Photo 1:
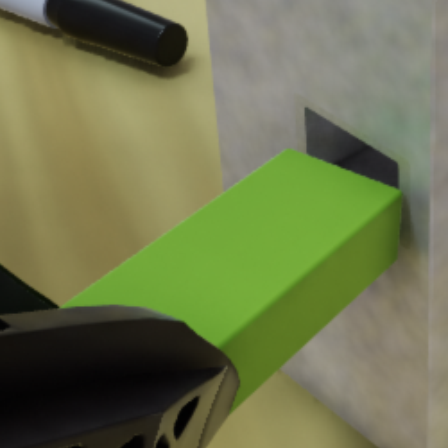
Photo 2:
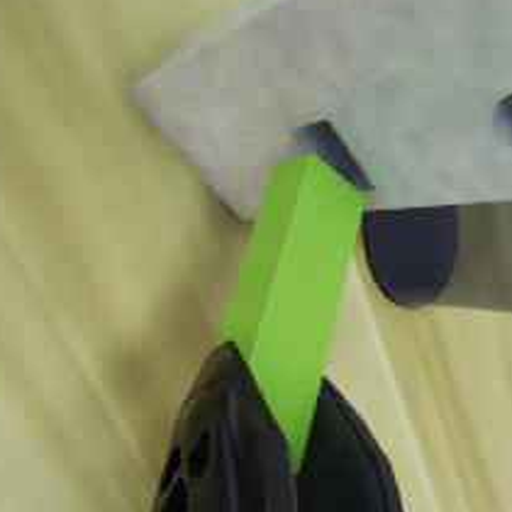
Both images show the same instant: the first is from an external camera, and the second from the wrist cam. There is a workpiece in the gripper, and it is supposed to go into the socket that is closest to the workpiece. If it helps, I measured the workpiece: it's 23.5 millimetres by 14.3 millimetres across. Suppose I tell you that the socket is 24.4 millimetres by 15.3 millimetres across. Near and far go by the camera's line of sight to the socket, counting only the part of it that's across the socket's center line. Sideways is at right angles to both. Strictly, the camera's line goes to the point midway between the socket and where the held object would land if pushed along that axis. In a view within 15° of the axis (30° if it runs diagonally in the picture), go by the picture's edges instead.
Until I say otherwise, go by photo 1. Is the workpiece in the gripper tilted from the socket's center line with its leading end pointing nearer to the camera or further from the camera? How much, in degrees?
further, 15°

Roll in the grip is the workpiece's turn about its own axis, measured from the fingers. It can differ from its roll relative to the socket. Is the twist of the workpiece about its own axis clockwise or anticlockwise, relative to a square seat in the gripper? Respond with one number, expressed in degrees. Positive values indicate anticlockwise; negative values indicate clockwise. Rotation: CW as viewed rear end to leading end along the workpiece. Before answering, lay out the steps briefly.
Across its leading end, its midline runs from [286, 180] to [402, 225]
Square in the fingers, that would run from [286, 181] to [402, 224]
So it's rolled about 1° clockwise
Answer: -1

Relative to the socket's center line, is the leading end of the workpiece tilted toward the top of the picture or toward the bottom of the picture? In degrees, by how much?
up, 8°

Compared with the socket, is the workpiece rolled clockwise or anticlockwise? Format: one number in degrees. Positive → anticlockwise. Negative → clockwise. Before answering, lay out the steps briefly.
Across its leading end, its midline runs from [286, 180] to [402, 225]
Matched to the socket, that would run from [286, 182] to [402, 224]
So it's rolled about 1° clockwise
Answer: -1

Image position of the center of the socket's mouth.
[351, 170]

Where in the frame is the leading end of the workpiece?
[343, 202]

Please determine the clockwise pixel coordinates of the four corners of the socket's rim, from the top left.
[304, 105], [398, 163], [399, 236], [307, 176]

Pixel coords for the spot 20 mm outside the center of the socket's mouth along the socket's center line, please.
[257, 217]

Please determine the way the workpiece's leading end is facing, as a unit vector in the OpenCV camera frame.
[0.42, -0.40, 0.81]

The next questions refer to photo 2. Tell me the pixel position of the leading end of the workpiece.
[321, 179]

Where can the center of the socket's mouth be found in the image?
[332, 160]

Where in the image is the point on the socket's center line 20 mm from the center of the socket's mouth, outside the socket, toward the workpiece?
[295, 214]

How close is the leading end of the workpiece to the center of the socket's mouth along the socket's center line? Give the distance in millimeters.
4.1 mm

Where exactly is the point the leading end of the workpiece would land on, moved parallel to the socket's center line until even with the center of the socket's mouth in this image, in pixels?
[328, 168]

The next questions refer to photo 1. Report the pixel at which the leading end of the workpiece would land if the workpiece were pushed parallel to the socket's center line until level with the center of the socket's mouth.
[361, 193]

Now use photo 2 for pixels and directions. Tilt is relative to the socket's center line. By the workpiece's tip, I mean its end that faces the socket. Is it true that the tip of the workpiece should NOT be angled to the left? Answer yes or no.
yes

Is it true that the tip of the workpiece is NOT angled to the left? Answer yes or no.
no
